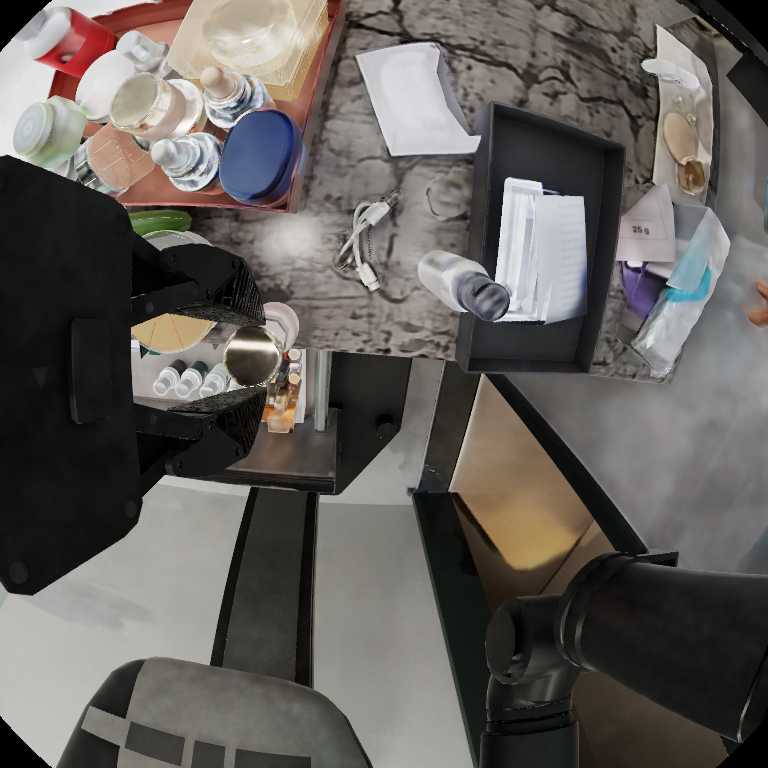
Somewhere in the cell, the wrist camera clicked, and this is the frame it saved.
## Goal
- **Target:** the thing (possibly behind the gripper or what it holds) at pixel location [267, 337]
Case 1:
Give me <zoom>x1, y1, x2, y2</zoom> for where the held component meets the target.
<zoom>210, 280, 340, 410</zoom>
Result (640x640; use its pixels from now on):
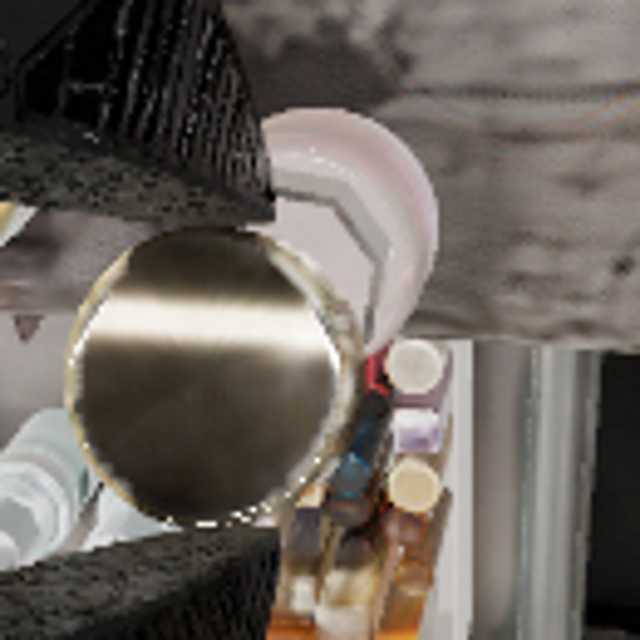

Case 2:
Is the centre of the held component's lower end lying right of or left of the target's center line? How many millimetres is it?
0.2 mm left

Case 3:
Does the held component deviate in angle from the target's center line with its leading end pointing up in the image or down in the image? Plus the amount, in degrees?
21° down

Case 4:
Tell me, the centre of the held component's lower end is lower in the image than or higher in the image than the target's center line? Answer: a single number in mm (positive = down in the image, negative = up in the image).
1.0

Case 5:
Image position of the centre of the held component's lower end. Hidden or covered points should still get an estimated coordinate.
[228, 376]

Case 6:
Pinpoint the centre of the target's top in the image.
[281, 285]

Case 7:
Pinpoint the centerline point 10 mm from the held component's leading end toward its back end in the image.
[206, 377]

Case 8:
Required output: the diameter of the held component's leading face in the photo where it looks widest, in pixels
291

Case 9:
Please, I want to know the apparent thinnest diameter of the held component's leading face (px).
274

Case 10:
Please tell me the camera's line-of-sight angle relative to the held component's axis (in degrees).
14

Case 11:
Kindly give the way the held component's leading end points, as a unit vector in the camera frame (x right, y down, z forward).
[-0.12, -0.09, 0.99]

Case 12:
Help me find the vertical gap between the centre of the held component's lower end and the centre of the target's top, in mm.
30.1

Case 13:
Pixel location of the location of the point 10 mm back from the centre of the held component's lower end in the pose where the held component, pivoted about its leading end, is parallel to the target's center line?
[208, 409]

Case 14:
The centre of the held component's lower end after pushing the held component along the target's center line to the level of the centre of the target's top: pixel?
[281, 292]

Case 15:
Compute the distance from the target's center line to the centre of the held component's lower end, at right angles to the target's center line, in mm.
1.0
